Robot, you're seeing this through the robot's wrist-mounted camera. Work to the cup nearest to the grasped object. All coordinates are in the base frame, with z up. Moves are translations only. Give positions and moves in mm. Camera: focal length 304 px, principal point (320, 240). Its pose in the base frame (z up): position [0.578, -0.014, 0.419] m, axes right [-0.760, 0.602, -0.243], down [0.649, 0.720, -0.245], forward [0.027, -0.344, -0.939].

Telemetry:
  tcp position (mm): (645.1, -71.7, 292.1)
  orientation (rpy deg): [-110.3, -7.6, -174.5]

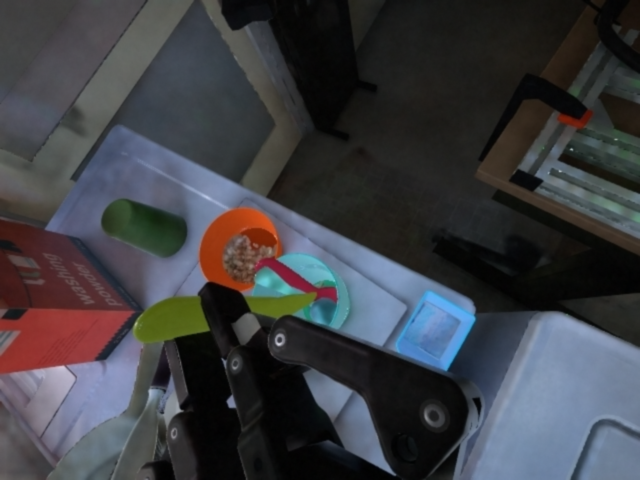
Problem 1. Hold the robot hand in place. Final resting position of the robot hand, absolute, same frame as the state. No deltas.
(645.1, -71.7, 292.1)
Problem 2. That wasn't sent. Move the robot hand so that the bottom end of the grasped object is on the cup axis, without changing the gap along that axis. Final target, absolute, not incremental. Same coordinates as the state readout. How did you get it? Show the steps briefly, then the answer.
Now at (645.1, -71.7, 292.1)
Move by (15.4, -14.8, 0.0)
x: 645.1 + 15.4 = 660.5
y: -71.7 - 14.8 = -86.5
z: 292.1 + 0.0 = 292.1
Answer: (660.5, -86.5, 292.1)
